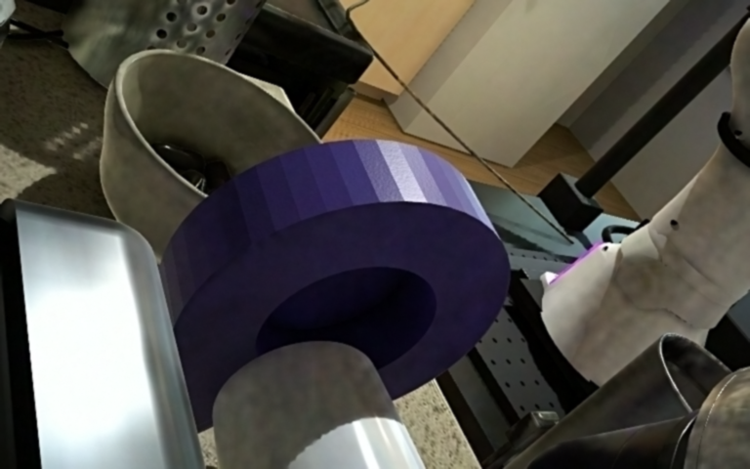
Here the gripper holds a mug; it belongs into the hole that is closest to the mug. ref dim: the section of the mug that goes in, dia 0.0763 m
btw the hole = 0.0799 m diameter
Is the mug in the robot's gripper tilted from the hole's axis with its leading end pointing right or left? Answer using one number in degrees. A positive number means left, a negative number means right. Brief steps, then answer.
Leading end at [294, 391]
30 mm back along its center line: [312, 450]
If it were straight, that would be at [311, 453]
The difference has a component of 1.5 px right
At about 2.49 px/mm, that's 1.5 / 2.49 = 0.6 mm
Its rear end leans asin(0.6 / 30) = 1° that way, so its leading end points left
Answer: +1
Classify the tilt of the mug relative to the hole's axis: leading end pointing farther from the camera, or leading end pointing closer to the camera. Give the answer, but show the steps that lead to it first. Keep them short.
If it were straight, the mug would be seen about 59° from end-on
It's seen about 56° from end-on
Its rear end leans 59 - 56 = 3° closer to the camera, so its leading end points farther from the camera
Answer: farther
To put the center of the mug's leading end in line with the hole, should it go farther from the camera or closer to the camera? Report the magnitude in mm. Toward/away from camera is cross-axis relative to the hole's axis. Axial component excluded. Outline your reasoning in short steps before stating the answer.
Leading end at [294, 391], hole at [348, 330]
Gap along the axis ≈ 9.0 mm
Pushed straight in, it lands at [289, 374]
Its miss has a component of 23.2 px farther from the camera
Scale that way ≈ 1.26 px/mm
Offset = 23.2 / 1.26 = 18.4 mm
Answer: 18.4 mm closer
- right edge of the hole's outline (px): [436, 301]
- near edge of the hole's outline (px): [334, 274]
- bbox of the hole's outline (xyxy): [255, 266, 436, 385]
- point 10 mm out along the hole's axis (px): [355, 349]
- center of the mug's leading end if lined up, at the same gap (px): [354, 347]
